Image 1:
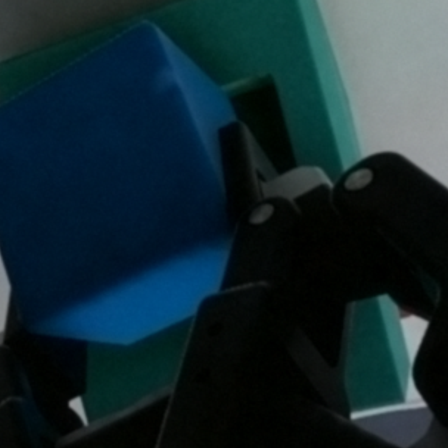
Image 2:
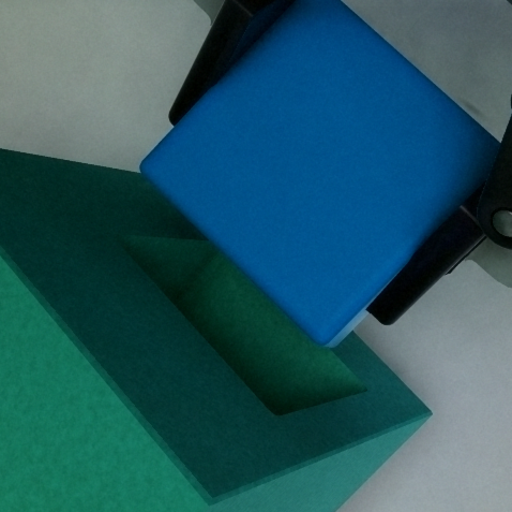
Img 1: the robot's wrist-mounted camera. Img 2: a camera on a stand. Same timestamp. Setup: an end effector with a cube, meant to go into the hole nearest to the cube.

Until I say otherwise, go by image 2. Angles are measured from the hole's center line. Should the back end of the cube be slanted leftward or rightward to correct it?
It should be slanted leftward.

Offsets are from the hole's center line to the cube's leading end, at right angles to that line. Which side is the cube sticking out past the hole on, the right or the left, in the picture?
left

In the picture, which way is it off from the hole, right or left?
left

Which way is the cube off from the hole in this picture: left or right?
left

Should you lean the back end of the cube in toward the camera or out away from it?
toward

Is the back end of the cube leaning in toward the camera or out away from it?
away
